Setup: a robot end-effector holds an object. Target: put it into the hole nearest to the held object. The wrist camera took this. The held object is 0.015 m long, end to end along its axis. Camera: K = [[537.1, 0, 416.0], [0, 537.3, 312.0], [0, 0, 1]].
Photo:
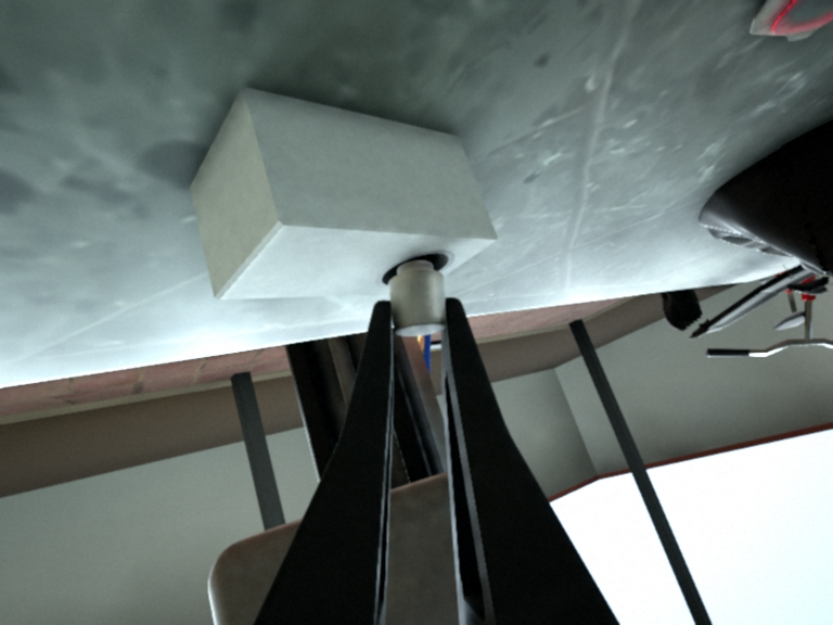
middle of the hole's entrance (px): [415, 270]
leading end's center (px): [414, 266]
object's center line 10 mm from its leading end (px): [419, 309]
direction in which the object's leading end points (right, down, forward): [-0.11, -0.96, 0.26]
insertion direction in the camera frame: [-0.30, -0.92, 0.26]
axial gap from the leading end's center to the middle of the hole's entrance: 1.3 mm
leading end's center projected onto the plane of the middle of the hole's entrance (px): [412, 260]
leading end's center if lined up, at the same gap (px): [417, 275]
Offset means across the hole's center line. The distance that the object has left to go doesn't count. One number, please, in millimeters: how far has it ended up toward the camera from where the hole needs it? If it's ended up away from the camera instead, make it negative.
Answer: +6.4 mm
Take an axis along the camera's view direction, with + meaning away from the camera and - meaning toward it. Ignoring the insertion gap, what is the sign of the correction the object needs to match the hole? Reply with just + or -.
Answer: +
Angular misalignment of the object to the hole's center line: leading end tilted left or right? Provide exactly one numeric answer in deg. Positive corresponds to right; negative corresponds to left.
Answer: +11
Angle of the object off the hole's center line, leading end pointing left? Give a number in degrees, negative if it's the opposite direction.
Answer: -11
